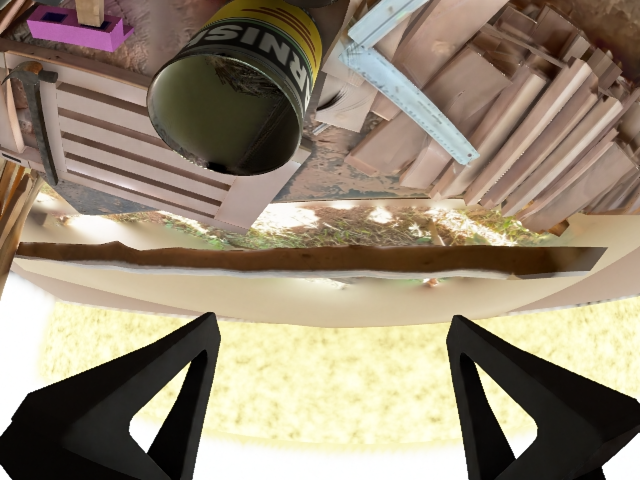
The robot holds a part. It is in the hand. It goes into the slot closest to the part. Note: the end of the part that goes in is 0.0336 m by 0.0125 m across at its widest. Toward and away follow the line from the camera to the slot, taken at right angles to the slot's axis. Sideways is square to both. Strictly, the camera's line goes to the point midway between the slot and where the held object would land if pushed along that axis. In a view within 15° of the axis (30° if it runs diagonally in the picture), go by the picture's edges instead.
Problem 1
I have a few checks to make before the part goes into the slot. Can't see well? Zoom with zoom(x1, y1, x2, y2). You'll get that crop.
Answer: zoom(40, 0, 140, 100)
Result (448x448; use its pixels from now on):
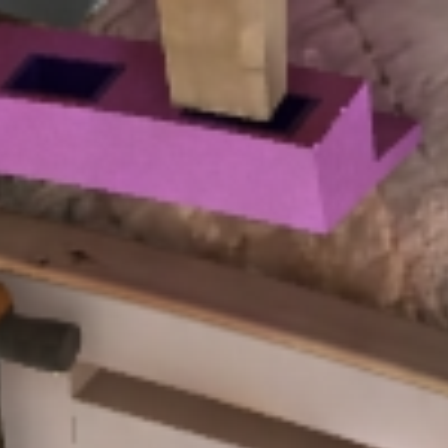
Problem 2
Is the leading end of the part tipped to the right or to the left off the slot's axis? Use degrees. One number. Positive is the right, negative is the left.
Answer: -2
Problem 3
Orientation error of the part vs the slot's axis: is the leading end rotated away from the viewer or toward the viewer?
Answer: away
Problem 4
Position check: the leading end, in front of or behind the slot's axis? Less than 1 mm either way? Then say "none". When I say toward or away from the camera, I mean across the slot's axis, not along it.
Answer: behind
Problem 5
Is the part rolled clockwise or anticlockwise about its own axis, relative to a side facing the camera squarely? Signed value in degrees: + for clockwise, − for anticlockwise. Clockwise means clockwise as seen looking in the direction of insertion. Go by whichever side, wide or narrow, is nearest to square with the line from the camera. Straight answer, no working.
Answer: 31
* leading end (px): (229, 98)
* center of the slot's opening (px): (249, 106)
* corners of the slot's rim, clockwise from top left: (215, 82), (310, 100), (285, 132), (190, 114)
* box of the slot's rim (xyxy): [190, 82, 310, 132]
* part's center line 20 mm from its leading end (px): (225, 59)
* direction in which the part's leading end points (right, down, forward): [-0.54, -0.04, 0.84]
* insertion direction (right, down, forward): [-0.42, 0.14, 0.89]
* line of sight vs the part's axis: 37°
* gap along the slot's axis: 3.2 mm
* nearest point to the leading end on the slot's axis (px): (248, 99)
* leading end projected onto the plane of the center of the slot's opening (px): (231, 105)
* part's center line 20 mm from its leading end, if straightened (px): (221, 50)
